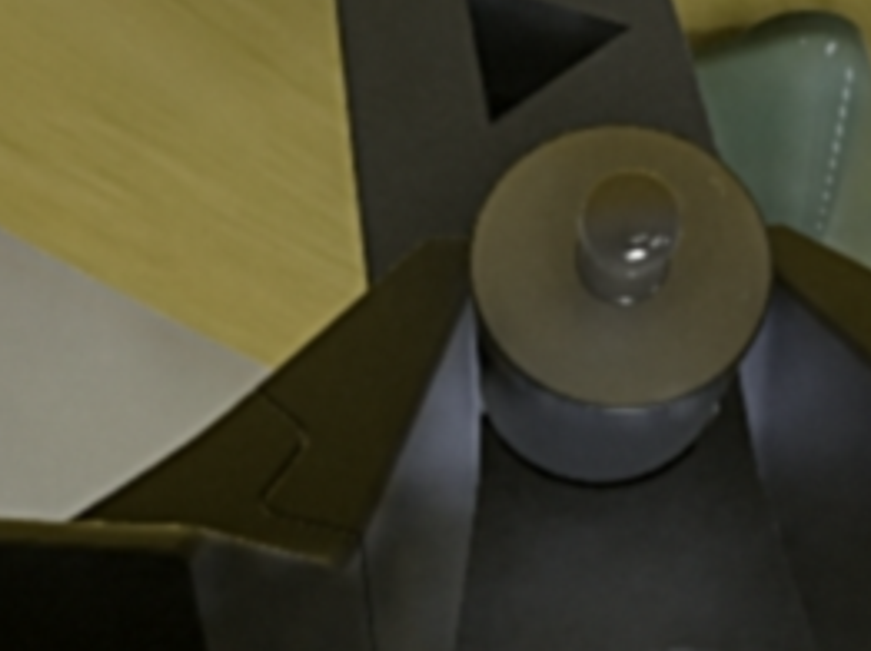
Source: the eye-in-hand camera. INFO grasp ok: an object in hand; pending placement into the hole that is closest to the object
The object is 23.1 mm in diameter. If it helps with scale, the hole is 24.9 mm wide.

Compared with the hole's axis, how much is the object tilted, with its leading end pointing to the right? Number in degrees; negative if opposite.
-1
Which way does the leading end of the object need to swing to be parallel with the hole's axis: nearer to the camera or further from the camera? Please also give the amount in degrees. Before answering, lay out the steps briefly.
If it were straight, the object would be seen about 23° from end-on
It's seen about 17° from end-on
Its back end leans 23 - 17 = 6° nearer to the camera, so its leading end points further from the camera
Final answer: nearer, 6°
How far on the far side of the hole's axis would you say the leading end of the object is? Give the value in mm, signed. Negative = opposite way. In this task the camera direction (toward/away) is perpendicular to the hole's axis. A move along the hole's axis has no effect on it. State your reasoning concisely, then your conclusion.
Leading end at (599, 361), hole at (598, 370)
Gap along the axis ≈ 7.6 mm
Pushed straight in, it lands at (594, 390)
Its miss has a component of 20.8 px nearer to the camera
Scale that way ≈ 9.28 px/mm
Offset = 20.8 / 9.28 = 2.2 mm
Final answer: -2.2
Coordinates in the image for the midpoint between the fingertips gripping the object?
(581, 290)
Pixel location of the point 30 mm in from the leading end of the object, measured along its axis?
(625, 245)
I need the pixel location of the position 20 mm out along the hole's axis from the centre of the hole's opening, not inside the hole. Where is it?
(612, 281)
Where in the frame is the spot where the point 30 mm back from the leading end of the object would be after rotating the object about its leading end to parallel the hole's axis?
(623, 202)
